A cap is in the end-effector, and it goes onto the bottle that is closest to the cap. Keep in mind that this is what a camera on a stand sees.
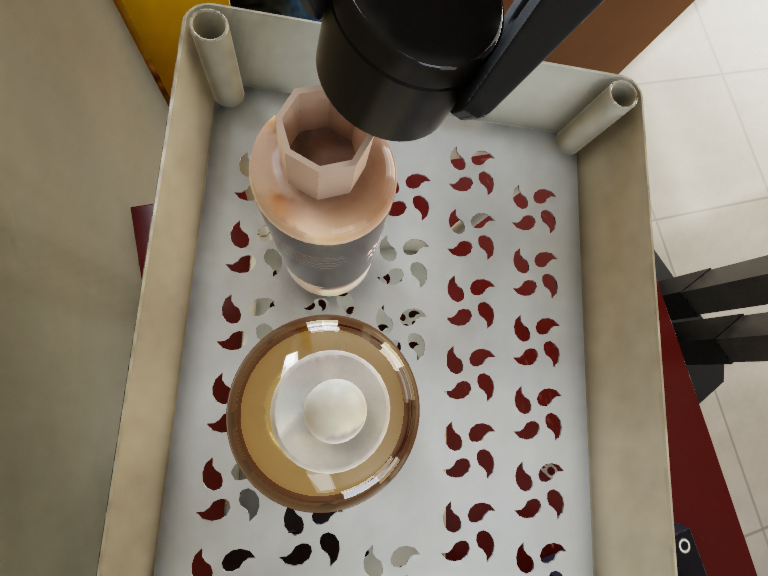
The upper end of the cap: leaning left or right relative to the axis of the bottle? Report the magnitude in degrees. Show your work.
Bottom at (387, 74)
10 mm back along its center line: (408, 34)
If it were straight, that would be at (398, 32)
The difference has a component of 10.4 px right
At about 6.25 px/mm, that's 10.4 / 6.25 = 1.7 mm
Its upper end leans asin(1.7 / 10) = 10° that way, so its bottom points left
Final answer: 10° right
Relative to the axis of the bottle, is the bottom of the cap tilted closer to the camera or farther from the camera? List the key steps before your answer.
Bottom at (387, 74)
10 mm back along its center line: (408, 34)
If it were straight, that would be at (398, 32)
The difference has a component of 1.5 px farther from the camera
At about 5.32 px/mm, that's 1.5 / 5.32 = 0.3 mm
Its upper end leans asin(0.3 / 10) = 2° that way, so its bottom points closer to the camera
Final answer: closer
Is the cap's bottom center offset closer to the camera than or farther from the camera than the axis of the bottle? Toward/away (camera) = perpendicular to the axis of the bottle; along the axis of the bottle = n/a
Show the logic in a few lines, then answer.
Bottom at (387, 74), bottle at (325, 126)
Gap along the axis ≈ 18.9 mm
Pushed straight on, it lands at (372, 130)
Its miss has a component of 5.8 px farther from the camera
Scale that way ≈ 4.06 px/mm
Offset = 5.8 / 4.06 = 1.4 mm
Final answer: farther
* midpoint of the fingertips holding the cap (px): (388, 62)
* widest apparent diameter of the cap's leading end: 151 px
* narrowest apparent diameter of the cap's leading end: 116 px
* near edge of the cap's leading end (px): (378, 138)
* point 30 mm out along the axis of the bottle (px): (332, 17)
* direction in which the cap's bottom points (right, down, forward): [-0.33, 0.19, 0.92]
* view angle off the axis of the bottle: 31°
